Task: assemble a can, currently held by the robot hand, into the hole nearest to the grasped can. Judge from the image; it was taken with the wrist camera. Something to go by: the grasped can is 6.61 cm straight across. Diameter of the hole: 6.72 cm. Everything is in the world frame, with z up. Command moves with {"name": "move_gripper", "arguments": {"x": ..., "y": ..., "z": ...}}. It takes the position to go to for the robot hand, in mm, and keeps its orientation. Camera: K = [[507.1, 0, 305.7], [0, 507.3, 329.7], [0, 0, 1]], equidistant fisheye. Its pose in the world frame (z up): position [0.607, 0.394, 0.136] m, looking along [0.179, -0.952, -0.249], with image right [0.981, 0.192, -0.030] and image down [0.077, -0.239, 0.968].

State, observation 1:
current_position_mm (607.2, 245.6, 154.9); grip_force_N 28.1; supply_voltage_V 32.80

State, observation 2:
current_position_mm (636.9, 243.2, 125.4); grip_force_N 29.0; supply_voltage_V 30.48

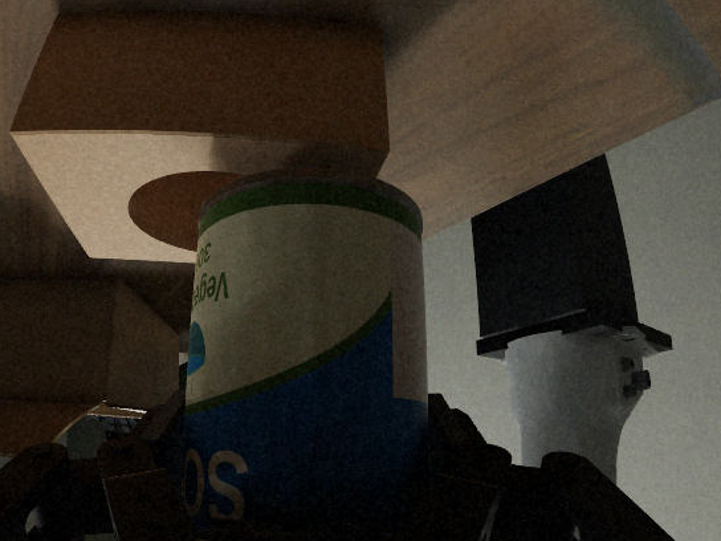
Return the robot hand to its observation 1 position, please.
{"name": "move_gripper", "arguments": {"x": 607.2, "y": 245.6, "z": 154.9}}
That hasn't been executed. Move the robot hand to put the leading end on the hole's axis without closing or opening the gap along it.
{"name": "move_gripper", "arguments": {"x": 609.2, "y": 208.2, "z": 125.4}}
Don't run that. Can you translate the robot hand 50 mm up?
{"name": "move_gripper", "arguments": {"x": 636.9, "y": 243.2, "z": 175.4}}
